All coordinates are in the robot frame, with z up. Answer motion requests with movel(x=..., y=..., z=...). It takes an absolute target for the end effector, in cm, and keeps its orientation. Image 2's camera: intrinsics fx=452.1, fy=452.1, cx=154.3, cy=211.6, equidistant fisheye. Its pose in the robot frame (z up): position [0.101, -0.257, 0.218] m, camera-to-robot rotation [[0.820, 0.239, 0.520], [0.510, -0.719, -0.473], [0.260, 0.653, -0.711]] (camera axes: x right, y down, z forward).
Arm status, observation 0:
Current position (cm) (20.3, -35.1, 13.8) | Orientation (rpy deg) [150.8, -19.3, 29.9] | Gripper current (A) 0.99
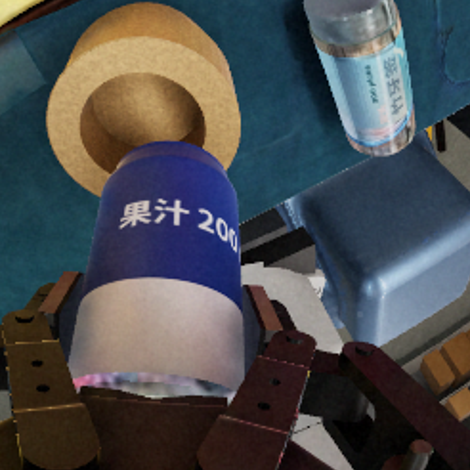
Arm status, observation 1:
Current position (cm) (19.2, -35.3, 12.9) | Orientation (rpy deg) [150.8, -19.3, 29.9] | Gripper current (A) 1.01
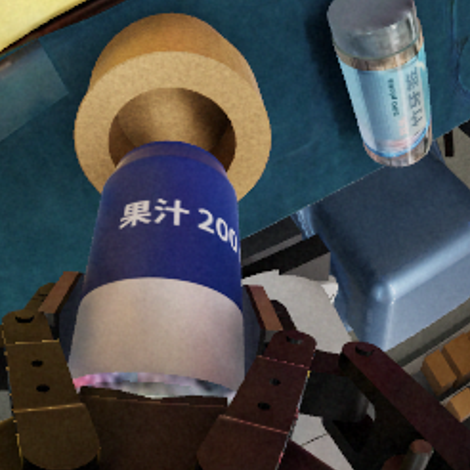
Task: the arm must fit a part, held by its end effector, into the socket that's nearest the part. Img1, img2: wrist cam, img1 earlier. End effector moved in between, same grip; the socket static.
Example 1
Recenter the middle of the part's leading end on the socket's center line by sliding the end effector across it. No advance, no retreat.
movel(x=18.6, y=-34.4, z=12.8)
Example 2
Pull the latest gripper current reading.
1.01 A
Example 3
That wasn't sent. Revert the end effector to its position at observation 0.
movel(x=20.3, y=-35.1, z=13.8)
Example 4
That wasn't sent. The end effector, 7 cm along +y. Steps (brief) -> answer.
Now at (19.2, -35.3, 12.9)
Move by (0.0, 7.0, 0.0)
x: 19.2 + 0.0 = 19.2
y: -35.3 + 7.0 = -28.3
z: 12.9 + 0.0 = 12.9
So: movel(x=19.2, y=-28.3, z=12.9)
